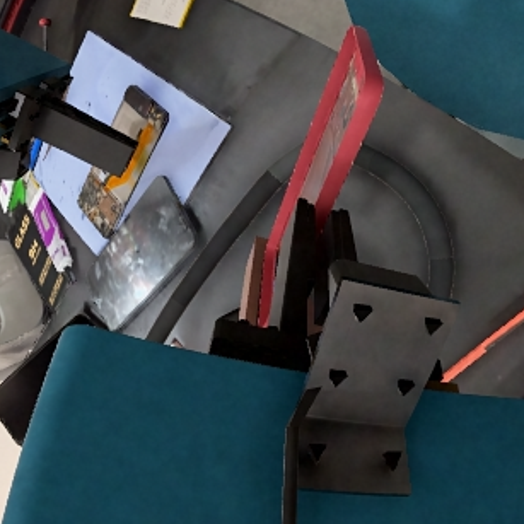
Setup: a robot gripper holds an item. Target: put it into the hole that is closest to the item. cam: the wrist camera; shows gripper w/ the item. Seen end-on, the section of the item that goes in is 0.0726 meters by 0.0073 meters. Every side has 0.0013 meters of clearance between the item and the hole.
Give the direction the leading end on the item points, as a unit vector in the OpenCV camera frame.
[-0.33, 0.72, 0.61]
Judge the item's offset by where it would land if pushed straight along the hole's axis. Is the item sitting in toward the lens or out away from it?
out
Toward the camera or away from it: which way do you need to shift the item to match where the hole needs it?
Toward
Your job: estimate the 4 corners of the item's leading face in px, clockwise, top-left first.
(264, 254), (275, 257), (269, 341), (256, 338)
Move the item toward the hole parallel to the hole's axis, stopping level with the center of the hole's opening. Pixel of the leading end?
(262, 305)
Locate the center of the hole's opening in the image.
(266, 313)
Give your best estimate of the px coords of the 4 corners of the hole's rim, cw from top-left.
(263, 264), (278, 268), (270, 370), (252, 366)
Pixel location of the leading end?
(266, 295)
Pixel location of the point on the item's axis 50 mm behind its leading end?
(291, 232)
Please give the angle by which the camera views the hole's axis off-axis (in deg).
39°
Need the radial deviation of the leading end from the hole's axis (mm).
5.6 mm
